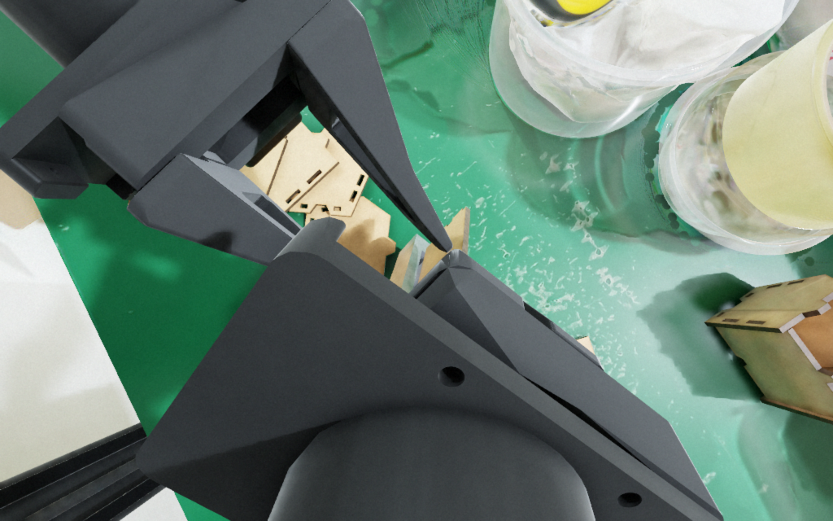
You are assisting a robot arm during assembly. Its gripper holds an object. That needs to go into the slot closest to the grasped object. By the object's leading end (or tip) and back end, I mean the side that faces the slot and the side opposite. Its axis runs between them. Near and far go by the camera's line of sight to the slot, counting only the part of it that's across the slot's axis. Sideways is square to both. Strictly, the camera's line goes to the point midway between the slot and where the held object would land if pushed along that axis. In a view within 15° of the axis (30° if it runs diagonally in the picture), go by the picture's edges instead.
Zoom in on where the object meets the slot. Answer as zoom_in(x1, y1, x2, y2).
zoom_in(350, 230, 510, 390)
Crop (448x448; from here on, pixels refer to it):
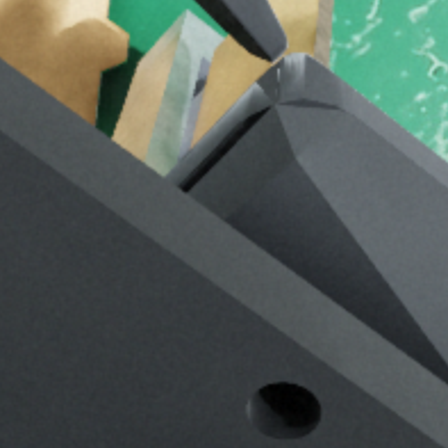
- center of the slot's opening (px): (194, 140)
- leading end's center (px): (202, 131)
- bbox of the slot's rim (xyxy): [160, 55, 220, 249]
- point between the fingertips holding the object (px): (275, 103)
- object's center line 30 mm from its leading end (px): (321, 11)
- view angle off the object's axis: 60°
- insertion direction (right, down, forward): [-0.62, 0.66, 0.42]
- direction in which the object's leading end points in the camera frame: [-0.61, 0.64, 0.48]

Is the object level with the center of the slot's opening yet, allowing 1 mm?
no
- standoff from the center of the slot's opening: 6 mm
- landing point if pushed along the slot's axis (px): (181, 153)
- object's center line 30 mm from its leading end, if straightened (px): (321, 6)

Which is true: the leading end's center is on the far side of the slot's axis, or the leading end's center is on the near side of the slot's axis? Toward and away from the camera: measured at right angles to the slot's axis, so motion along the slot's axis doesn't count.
near side

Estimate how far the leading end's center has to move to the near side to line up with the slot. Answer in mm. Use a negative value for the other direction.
-7

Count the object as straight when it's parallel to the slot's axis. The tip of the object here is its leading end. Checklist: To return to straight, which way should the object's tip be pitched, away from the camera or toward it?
The tip should be pitched 3° toward the camera.

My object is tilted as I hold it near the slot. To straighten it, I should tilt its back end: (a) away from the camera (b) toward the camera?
a
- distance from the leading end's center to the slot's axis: 7 mm
